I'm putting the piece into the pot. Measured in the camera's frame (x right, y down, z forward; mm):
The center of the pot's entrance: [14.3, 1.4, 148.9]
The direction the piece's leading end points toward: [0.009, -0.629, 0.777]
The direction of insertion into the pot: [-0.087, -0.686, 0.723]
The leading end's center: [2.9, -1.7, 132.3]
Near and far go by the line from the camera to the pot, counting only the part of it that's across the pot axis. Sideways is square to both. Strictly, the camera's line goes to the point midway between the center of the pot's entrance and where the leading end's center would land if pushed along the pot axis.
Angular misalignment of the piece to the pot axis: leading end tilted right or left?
Right
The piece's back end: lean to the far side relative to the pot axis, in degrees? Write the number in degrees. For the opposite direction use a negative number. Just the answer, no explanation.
-5
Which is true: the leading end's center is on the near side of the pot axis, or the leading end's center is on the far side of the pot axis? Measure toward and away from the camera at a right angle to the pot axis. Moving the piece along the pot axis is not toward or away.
Near side
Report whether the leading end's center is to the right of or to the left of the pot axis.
Left
